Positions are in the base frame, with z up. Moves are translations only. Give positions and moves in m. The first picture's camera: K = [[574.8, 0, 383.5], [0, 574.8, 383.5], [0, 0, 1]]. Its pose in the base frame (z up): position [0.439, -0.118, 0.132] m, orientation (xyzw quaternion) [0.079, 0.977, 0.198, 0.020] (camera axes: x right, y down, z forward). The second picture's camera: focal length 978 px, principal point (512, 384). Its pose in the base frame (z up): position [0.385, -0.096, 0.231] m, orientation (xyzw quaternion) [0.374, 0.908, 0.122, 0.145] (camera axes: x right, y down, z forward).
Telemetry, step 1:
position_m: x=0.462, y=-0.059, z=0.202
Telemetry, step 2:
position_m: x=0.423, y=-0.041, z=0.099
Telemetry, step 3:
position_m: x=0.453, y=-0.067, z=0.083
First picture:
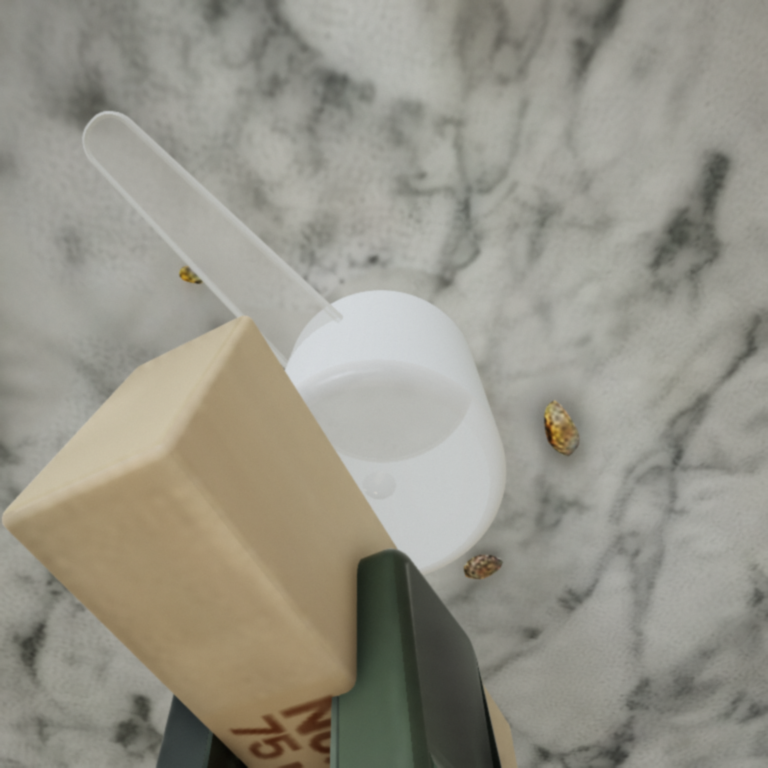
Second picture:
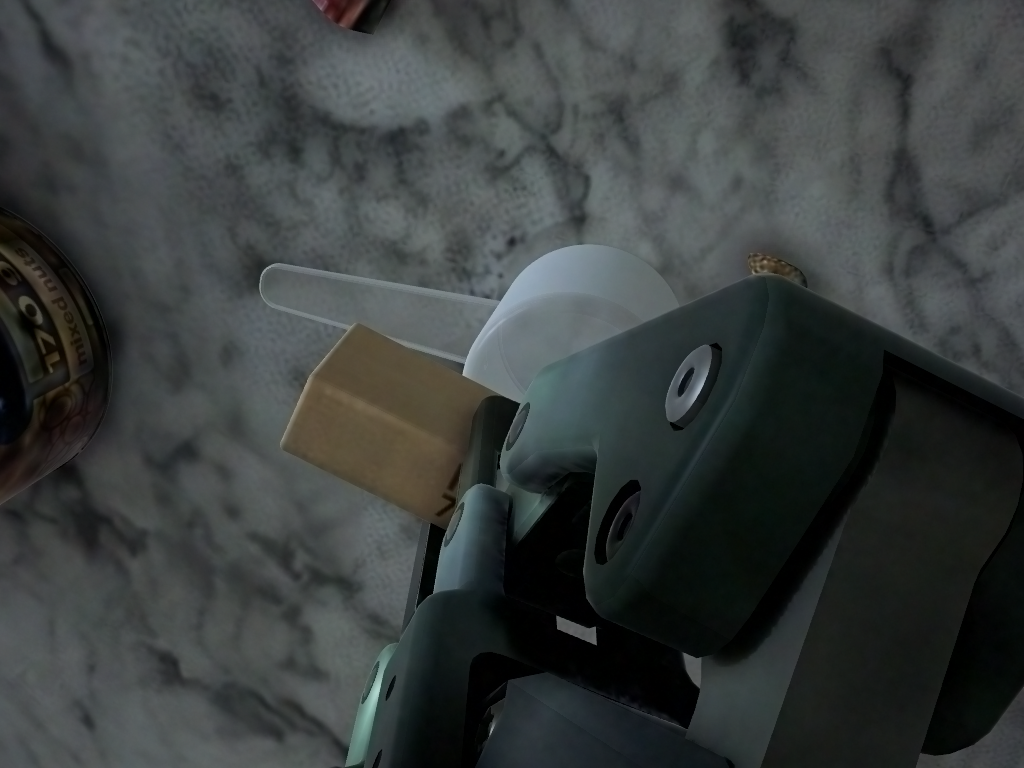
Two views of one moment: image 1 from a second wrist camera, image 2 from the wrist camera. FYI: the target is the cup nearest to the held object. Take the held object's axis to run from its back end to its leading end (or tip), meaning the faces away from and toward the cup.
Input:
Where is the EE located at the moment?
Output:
x=0.453, y=-0.067, z=0.083
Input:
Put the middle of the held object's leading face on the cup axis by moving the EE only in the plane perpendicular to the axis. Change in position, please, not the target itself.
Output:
x=-0.002, y=0.003, z=0.000
